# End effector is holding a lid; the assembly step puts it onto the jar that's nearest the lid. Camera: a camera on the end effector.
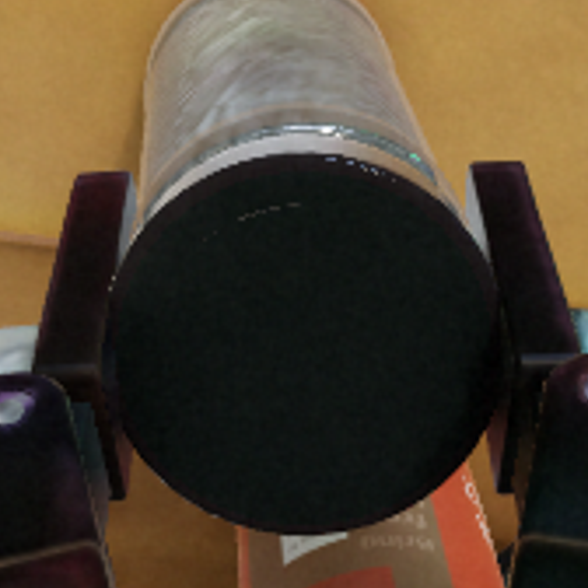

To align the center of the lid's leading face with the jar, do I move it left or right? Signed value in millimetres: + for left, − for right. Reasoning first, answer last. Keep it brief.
Leading end at (304, 321), jar at (303, 292)
Gap along the axis ≈ 6.5 mm
Pushed straight on, it lands at (299, 292)
Its miss has a component of 3.9 px left
Scale that way ≈ 8.1 px/mm
Offset = 3.9 / 8.1 = 0.5 mm
Answer: -0.5
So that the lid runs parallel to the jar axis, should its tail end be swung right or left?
Right
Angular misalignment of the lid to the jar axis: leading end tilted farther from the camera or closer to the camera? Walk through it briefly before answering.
If it were straight, the lid would be seen about 33° from end-on
It's seen about 18° from end-on
Its tail end leans 33 - 18 = 15° closer to the camera, so its leading end points farther from the camera
Answer: Farther
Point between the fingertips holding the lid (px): (301, 219)
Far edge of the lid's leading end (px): (328, 489)
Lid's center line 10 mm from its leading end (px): (304, 349)
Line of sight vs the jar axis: 32°
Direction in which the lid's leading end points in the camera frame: [0.07, -0.33, 0.94]
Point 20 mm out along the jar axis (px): (319, 388)
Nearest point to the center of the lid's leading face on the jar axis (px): (308, 320)
